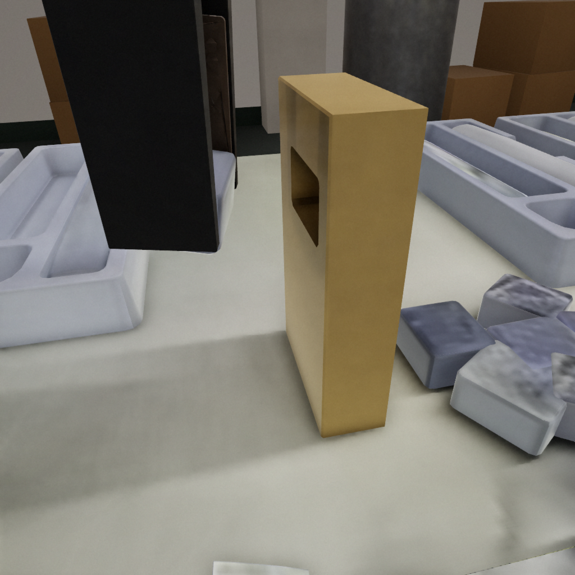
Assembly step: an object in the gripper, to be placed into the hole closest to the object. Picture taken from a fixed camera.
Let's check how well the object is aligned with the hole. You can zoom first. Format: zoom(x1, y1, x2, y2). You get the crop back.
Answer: zoom(140, 100, 320, 280)
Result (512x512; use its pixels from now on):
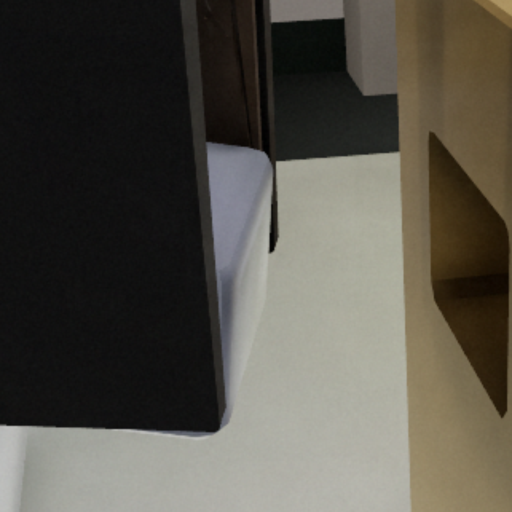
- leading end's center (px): (252, 288)
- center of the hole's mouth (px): (464, 266)
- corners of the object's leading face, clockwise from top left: (276, 147), (267, 301), (224, 448), (231, 272)
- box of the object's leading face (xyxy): [224, 147, 276, 448]
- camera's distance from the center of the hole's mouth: 13.4 cm
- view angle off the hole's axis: 77 degrees
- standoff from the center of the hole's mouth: 22 mm
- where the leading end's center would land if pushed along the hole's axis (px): (474, 266)
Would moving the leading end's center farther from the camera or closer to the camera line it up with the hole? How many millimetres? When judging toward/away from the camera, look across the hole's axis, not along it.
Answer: 4 mm farther
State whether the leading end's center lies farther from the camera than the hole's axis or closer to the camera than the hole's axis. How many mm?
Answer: 4 mm closer
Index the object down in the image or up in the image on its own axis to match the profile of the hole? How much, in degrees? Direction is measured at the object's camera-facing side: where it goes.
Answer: 3 degrees up
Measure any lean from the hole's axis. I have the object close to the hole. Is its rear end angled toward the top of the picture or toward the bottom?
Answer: Top
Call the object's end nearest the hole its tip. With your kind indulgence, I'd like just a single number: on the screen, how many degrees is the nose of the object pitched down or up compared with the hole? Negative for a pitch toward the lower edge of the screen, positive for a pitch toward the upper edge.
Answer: -13°
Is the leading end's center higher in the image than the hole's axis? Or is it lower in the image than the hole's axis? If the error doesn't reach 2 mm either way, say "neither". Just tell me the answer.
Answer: neither
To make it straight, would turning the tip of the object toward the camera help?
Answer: No
